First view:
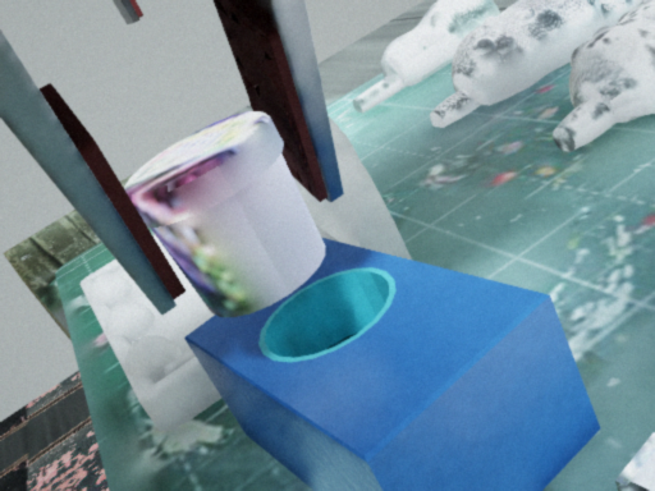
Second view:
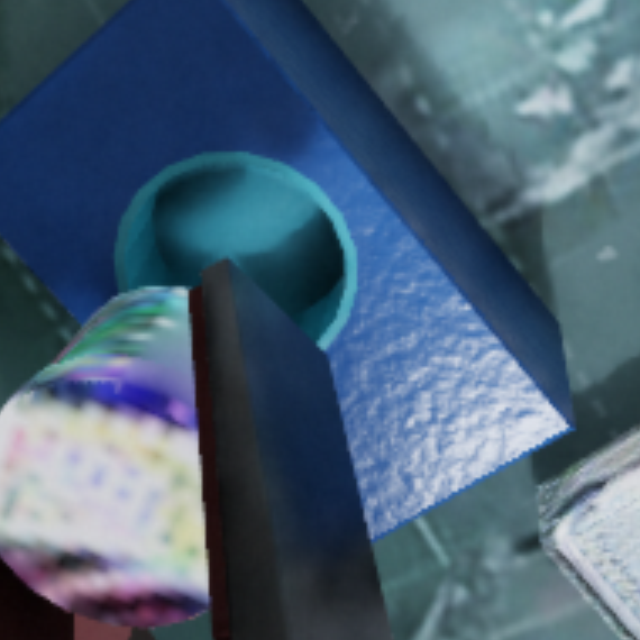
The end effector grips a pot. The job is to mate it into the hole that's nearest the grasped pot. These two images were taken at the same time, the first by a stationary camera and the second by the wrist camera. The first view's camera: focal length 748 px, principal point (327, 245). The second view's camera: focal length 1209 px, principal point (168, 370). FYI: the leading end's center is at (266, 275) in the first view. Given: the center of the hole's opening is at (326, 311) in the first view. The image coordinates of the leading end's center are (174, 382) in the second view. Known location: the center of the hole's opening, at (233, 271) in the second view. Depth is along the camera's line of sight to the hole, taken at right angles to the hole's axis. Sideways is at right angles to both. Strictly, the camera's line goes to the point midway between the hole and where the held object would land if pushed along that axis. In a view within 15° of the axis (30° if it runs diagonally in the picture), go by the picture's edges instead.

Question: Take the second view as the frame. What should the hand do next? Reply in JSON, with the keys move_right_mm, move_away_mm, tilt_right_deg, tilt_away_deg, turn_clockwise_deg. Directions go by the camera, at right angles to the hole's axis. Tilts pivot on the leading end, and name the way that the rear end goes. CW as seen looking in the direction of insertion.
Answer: {"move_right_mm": 1.1, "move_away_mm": -9.9, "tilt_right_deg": 1, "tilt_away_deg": -1, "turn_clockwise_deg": 0}
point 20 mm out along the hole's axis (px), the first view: (288, 240)
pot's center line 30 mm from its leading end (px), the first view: (195, 155)
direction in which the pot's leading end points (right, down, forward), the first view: [0.43, 0.81, 0.40]
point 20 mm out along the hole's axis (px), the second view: (206, 332)
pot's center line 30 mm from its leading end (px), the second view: (112, 510)
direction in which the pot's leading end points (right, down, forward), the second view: [0.23, -0.47, 0.85]
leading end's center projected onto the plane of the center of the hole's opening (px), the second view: (200, 324)
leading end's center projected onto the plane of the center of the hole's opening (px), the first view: (302, 339)
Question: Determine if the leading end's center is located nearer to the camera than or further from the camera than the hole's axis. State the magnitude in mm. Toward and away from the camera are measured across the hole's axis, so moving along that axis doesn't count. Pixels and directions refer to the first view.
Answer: nearer, 6 mm
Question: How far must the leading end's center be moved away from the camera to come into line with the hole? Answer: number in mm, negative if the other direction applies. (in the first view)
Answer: 6
